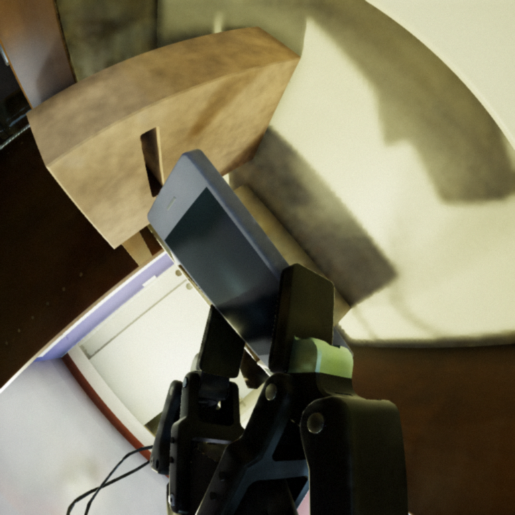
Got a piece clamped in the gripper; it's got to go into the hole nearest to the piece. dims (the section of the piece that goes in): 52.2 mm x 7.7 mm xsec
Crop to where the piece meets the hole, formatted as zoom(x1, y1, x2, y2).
zoom(100, 50, 390, 340)
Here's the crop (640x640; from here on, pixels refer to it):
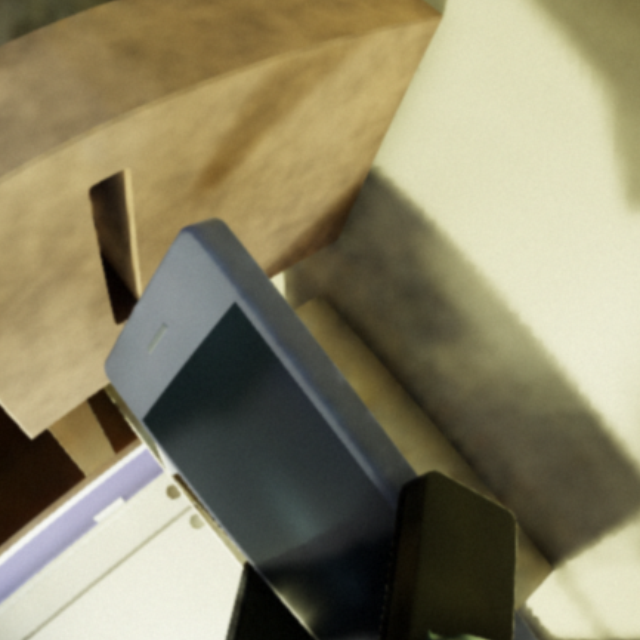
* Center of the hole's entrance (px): [120, 259]
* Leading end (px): [147, 297]
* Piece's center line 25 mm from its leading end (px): [221, 396]
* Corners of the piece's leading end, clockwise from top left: [183, 220], [215, 210], [123, 351], [98, 365]
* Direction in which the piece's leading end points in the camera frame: [-0.60, -0.79, -0.13]
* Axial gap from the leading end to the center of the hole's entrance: 12.3 mm
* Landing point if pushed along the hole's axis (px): [115, 256]
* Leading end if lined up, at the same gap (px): [151, 300]

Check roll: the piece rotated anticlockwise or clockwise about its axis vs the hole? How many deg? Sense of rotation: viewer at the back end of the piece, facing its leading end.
Clockwise, 22°

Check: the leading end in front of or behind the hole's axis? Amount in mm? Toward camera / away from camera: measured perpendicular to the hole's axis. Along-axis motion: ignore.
In front, 2.3 mm

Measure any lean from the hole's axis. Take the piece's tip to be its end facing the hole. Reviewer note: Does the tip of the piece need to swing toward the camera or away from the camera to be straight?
The tip needs to swing 9° away from the camera.

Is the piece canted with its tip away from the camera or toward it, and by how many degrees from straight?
Tip toward the camera, 9°
